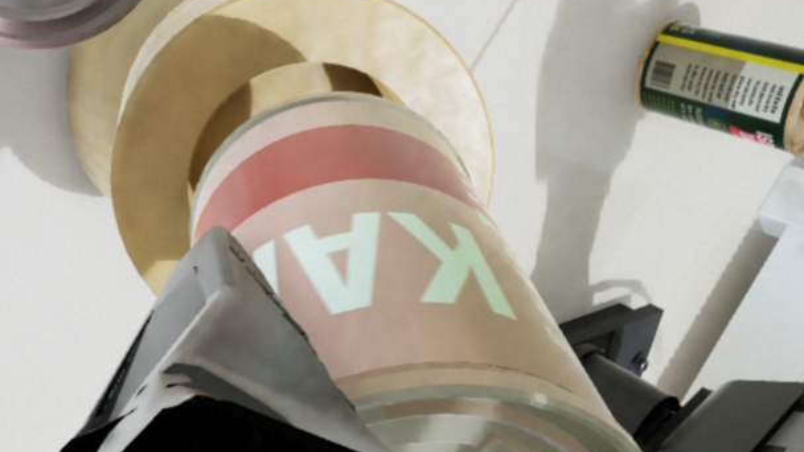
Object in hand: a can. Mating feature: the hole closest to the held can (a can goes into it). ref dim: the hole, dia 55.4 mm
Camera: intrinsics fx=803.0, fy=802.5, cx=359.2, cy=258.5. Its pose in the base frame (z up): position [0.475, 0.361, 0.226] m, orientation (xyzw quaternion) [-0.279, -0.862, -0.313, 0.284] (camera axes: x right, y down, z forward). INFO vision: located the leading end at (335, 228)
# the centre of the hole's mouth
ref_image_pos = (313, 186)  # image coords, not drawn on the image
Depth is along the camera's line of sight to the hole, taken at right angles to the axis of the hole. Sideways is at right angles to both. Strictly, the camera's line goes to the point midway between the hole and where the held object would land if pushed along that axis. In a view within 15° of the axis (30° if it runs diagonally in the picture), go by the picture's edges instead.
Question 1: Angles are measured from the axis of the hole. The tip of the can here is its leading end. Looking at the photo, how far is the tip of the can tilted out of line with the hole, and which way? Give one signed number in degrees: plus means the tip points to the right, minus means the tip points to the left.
8.3°
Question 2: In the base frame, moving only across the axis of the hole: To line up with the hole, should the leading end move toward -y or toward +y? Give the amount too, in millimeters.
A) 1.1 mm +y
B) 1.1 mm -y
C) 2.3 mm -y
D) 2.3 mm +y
D
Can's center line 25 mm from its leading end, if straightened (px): (366, 282)
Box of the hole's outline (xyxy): [187, 62, 429, 298]
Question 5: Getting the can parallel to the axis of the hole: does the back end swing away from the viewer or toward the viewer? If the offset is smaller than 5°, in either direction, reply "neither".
neither
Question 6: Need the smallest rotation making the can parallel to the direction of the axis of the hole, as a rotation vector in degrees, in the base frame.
[3, -8, -4]
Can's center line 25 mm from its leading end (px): (350, 299)
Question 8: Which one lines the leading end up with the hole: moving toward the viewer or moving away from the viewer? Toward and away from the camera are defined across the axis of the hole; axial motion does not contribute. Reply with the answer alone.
Away
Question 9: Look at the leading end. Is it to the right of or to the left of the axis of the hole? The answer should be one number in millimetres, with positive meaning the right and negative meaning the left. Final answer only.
-0.5
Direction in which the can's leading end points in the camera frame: [-0.13, -0.49, 0.86]
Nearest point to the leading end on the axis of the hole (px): (343, 237)
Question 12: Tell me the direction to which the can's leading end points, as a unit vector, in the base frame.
[-0.51, 0.24, -0.83]
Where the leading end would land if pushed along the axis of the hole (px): (305, 178)
